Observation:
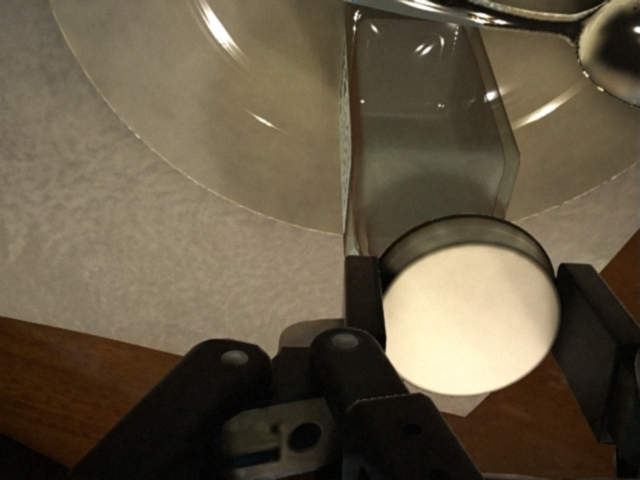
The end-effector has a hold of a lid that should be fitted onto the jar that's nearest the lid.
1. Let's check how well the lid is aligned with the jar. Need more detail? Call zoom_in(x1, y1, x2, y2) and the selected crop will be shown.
zoom_in(270, 160, 590, 480)
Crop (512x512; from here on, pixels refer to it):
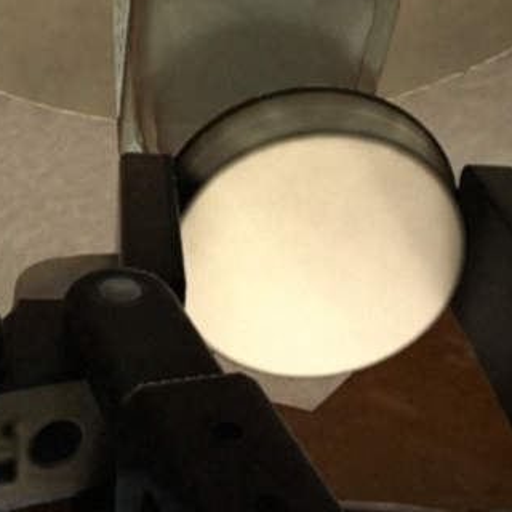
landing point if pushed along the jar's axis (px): (296, 181)
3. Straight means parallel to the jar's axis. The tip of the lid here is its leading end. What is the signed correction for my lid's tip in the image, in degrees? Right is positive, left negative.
3°
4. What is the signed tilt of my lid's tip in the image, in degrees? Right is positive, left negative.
-3°
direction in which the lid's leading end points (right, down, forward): [0.01, -0.47, 0.88]
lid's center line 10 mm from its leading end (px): (314, 257)
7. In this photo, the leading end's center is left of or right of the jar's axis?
right
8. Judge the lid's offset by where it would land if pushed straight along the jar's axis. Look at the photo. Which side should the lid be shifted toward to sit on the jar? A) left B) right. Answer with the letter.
A
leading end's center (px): (303, 218)
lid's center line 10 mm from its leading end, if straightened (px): (312, 271)
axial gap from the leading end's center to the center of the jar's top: 7 mm
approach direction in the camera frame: [0.00, -0.68, 0.73]
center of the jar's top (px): (268, 186)
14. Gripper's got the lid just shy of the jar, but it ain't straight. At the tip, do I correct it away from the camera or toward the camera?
Toward
